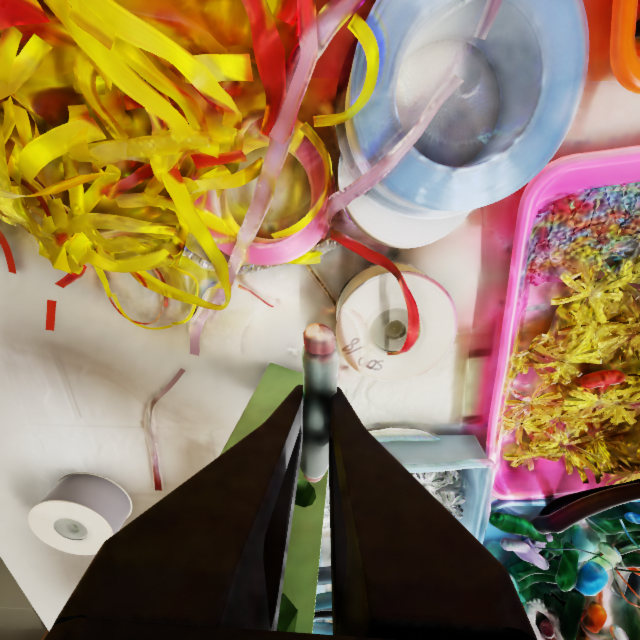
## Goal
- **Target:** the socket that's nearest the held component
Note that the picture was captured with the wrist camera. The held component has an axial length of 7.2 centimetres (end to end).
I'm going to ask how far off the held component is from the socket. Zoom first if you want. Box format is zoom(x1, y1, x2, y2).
zoom(230, 380, 380, 530)
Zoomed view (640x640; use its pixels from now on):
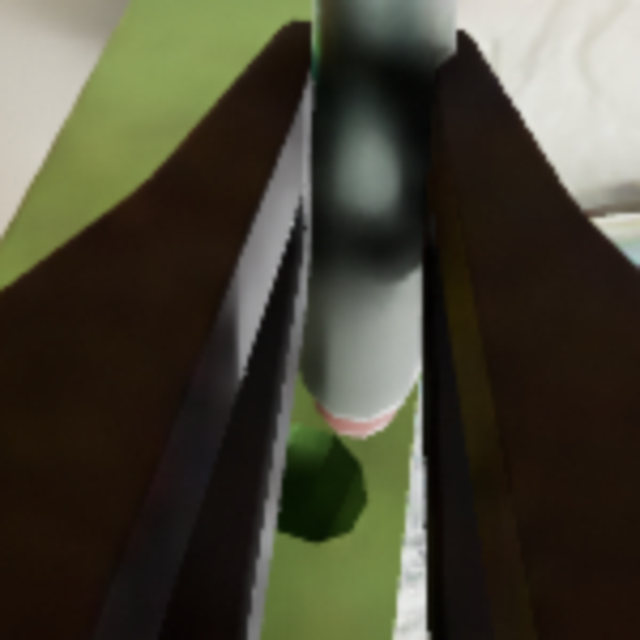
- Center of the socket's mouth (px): x=308, y=481
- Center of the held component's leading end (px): x=356, y=411
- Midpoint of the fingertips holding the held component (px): x=375, y=79
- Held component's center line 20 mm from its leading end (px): x=363, y=269
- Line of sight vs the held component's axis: 35°
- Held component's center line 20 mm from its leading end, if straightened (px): x=421, y=265
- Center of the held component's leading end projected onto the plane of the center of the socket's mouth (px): x=324, y=483
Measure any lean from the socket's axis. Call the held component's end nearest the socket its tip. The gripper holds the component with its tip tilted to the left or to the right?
The tip is tilted to the right.
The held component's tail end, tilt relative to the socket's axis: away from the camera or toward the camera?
Toward
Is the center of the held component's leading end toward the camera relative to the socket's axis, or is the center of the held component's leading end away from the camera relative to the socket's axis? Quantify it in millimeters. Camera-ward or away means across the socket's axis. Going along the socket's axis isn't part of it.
0.7 mm away
